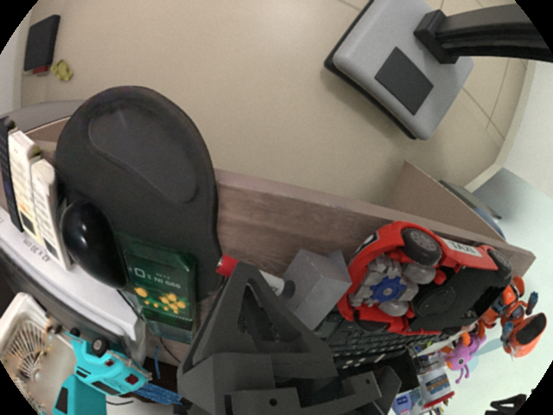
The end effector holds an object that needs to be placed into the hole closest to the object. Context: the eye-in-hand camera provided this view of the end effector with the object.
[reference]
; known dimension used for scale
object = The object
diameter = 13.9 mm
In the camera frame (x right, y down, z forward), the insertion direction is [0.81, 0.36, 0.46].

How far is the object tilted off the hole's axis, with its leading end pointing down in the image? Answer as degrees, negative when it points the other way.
8
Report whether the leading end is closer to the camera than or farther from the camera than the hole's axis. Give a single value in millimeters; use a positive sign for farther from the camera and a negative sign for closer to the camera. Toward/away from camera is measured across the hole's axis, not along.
0
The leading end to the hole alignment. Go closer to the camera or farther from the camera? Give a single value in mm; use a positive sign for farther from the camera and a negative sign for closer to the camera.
0
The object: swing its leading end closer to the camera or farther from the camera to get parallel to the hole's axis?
Farther
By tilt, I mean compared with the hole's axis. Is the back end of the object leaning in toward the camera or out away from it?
away
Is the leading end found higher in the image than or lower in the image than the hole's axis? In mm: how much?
0 mm
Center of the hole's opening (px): (288, 289)
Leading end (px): (279, 287)
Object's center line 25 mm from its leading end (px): (250, 276)
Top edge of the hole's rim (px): (290, 279)
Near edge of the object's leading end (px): (283, 288)
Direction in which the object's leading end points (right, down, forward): [0.83, 0.47, 0.30]
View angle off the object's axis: 63°
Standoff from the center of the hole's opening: 9 mm
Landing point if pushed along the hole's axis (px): (288, 289)
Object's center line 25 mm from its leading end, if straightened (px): (250, 281)
